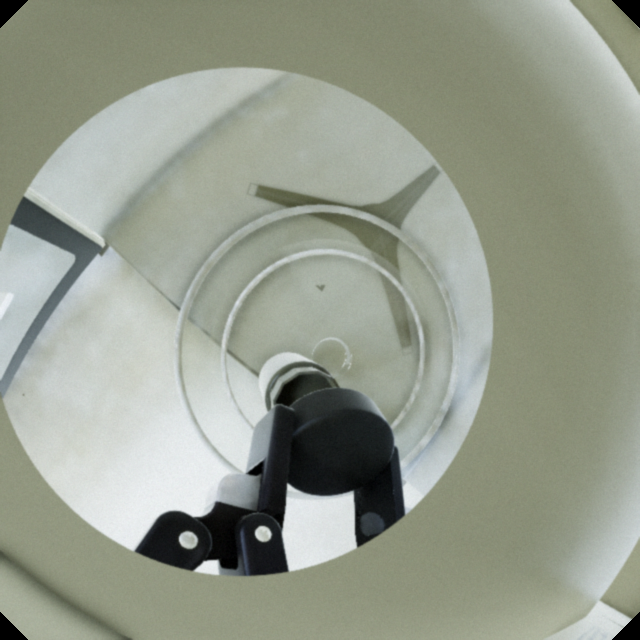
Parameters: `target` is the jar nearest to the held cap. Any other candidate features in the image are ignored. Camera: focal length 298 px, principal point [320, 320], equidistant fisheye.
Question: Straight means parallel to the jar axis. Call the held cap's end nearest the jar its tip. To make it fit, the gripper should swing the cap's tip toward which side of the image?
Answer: Left
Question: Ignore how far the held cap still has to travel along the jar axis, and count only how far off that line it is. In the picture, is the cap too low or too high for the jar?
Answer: It's too low in the picture.
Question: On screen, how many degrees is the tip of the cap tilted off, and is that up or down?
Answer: 18.4°, up
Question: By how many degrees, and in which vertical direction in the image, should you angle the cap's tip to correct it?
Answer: 18.4° down
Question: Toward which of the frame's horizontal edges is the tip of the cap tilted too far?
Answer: Toward the top edge
